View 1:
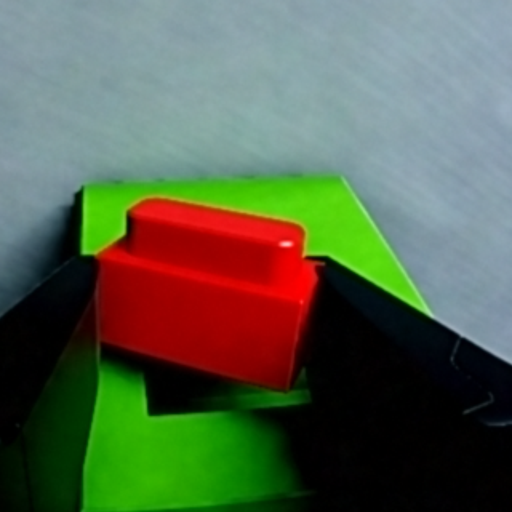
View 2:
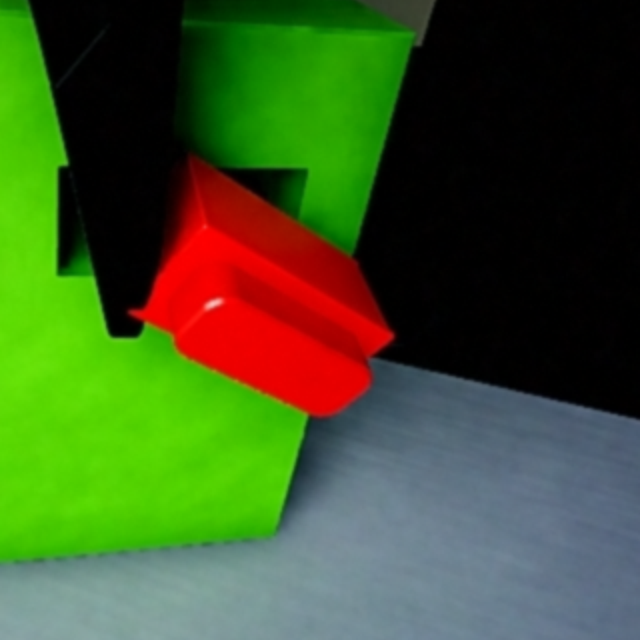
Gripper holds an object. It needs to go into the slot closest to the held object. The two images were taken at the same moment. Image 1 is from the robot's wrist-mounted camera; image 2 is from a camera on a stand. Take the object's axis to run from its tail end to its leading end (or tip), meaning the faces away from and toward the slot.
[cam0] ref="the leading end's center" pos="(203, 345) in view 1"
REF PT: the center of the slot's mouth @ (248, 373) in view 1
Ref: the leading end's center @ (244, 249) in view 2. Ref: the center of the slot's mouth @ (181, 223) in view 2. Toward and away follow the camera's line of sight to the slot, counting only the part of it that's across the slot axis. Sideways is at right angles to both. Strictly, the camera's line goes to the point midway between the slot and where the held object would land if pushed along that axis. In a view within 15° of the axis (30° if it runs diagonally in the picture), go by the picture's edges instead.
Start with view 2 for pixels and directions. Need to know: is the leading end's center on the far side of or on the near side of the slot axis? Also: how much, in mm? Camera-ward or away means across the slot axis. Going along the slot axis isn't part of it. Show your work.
View 2: leading end at (244, 249), slot at (181, 223)
View 1: leading end at (203, 345), slot at (248, 373)
Let g be the gap along the axis, d the offset away from view 2's camera, and s the offset to the right in view 2
s ≈ 5.9 mm
In view 2 it looks 6.8 mm out along the axis: 0.49 g + 0.87 d - 0.05 s = 6.8
In view 1 it looks 3.7 mm out along the axis: 0.74 g + 0.46 d - 0.5 s = 3.7
Solving: g = 6.0 mm, d = 4.8 mm
=> 4.8 mm to the far side
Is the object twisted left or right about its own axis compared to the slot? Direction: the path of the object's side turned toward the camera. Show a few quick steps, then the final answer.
Across its leading end, its midline runs from (209, 285) to (282, 210)
Matched to the slot, that would run from (233, 290) to (255, 203)
So it's rolled about 31° right
=> Right
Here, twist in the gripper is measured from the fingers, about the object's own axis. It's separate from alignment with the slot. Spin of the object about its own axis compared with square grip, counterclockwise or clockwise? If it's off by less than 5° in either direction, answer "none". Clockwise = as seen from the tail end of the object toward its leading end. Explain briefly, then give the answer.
Across its leading end, its midline runs from (209, 285) to (282, 210)
Square in the fingers, that would run from (230, 290) to (258, 203)
So it's rolled about 28° clockwise
=> Clockwise
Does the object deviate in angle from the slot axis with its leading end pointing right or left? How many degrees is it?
7° right
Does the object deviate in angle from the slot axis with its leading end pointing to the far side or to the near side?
Near side
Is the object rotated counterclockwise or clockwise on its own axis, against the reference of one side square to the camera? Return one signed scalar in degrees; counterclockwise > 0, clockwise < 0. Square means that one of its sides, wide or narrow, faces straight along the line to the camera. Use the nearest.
33
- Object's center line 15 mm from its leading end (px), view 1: (209, 260)
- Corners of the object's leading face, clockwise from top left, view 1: (92, 340), (134, 304), (314, 348), (288, 395)
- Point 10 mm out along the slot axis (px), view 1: (253, 326)
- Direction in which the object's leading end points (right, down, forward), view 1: [-0.02, 0.94, 0.34]
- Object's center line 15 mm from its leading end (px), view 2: (269, 325)
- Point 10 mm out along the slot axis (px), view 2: (197, 258)
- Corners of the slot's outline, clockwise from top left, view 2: (57, 165), (309, 168), (286, 273), (56, 277)
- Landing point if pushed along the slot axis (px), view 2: (232, 229)
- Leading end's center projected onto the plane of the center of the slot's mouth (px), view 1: (202, 373)
